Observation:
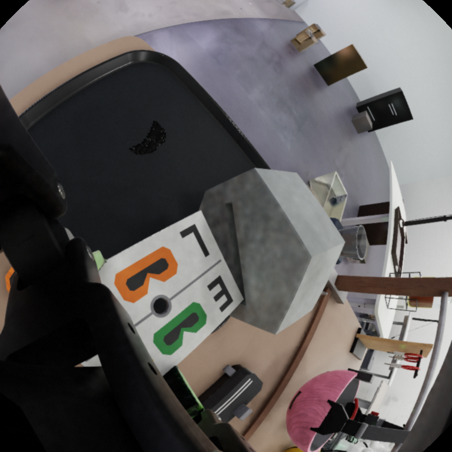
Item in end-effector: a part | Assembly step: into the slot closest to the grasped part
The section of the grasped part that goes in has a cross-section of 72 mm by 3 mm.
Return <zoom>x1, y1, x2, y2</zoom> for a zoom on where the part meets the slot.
<zoom>80, 160, 300, 380</zoom>
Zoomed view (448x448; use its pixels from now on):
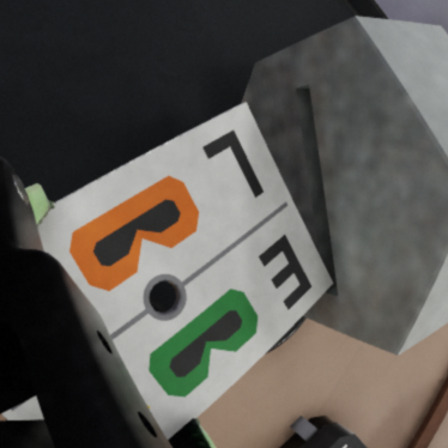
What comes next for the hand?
Swing the part's tail end 20° toward the top of the picture and 8° to the far side, pivoting on its leading end. Twist it 3° clockwise, as seen from its tail end. Then slide it straight in.
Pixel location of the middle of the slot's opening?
(317, 193)
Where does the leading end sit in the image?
(289, 199)
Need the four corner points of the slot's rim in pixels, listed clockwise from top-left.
(295, 88), (308, 84), (338, 296), (324, 292)
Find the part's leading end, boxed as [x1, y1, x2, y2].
[241, 102, 333, 282]
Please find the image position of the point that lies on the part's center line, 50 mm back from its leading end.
(176, 286)
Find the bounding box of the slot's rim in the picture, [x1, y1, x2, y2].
[295, 84, 338, 296]
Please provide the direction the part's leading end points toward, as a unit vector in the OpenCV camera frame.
[0.61, -0.40, 0.68]
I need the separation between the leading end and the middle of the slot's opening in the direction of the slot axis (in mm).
12 mm
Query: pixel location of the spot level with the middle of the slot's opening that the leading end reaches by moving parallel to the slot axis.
(317, 192)
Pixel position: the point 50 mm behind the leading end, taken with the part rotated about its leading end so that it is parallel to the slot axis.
(145, 230)
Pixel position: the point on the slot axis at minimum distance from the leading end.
(289, 200)
